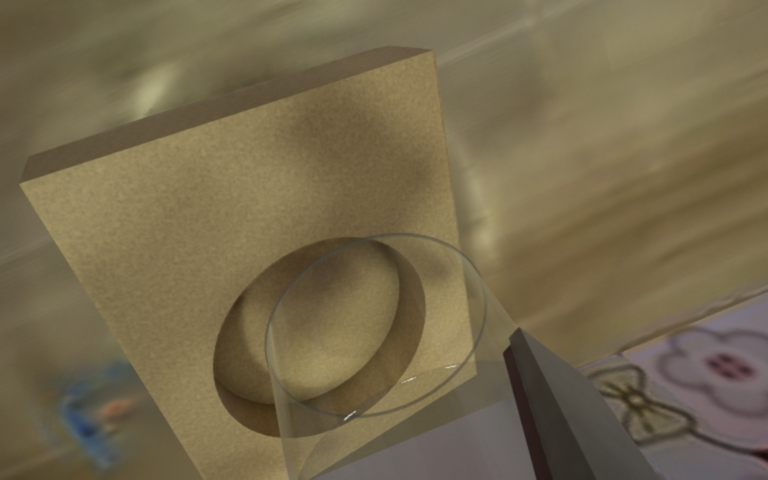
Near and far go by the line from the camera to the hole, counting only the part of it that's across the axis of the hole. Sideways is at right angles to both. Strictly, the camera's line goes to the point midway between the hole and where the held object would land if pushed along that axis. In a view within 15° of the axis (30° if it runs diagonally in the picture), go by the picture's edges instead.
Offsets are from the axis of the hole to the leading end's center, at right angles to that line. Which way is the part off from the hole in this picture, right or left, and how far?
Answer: Right, 14.5 mm
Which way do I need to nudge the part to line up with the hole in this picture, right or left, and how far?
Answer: Left, 14.5 mm
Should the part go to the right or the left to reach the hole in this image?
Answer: The left
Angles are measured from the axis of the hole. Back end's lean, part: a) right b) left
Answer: b
